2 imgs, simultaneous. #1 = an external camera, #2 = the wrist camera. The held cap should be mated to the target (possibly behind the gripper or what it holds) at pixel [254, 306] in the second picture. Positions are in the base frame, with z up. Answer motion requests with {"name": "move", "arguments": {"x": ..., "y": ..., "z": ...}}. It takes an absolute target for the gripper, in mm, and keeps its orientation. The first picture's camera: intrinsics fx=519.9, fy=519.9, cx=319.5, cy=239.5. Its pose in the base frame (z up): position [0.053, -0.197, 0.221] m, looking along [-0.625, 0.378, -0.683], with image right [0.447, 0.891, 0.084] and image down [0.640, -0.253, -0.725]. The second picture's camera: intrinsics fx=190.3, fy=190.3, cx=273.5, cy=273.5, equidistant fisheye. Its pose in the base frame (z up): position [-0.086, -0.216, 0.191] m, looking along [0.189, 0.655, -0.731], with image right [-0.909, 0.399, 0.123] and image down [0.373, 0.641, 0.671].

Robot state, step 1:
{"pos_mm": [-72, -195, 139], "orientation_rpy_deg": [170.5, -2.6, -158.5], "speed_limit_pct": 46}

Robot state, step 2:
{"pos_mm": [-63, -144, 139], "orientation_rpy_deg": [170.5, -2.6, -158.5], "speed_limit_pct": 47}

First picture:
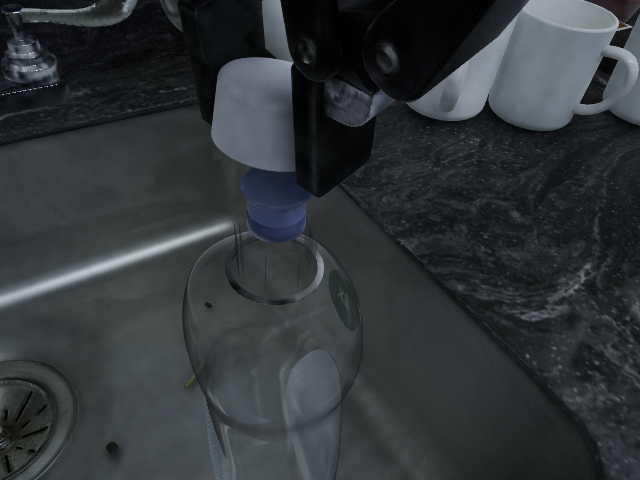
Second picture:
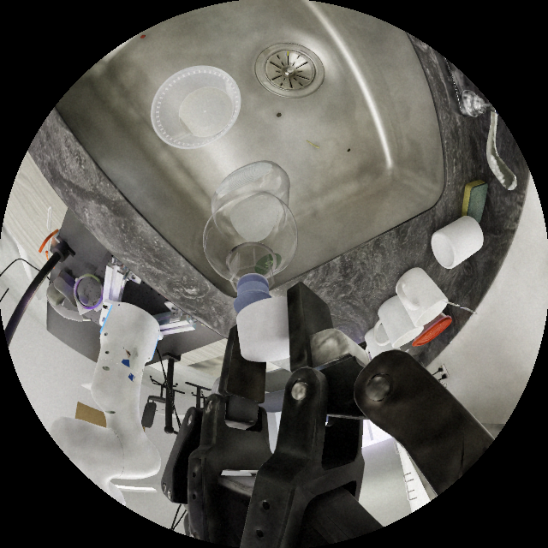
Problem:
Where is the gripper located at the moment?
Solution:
[-63, -144, 139]
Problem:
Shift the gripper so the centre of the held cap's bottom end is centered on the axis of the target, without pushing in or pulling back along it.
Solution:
{"name": "move", "arguments": {"x": -55, "y": -145, "z": 139}}
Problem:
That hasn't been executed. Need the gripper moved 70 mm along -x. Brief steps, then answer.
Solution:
Now at [-63, -144, 139]
Move by [-70, 0, 0]
x: -63 - 70 = -133
y: -144 + 0 = -144
z: 139 + 0 = 139
So: {"name": "move", "arguments": {"x": -133, "y": -144, "z": 139}}
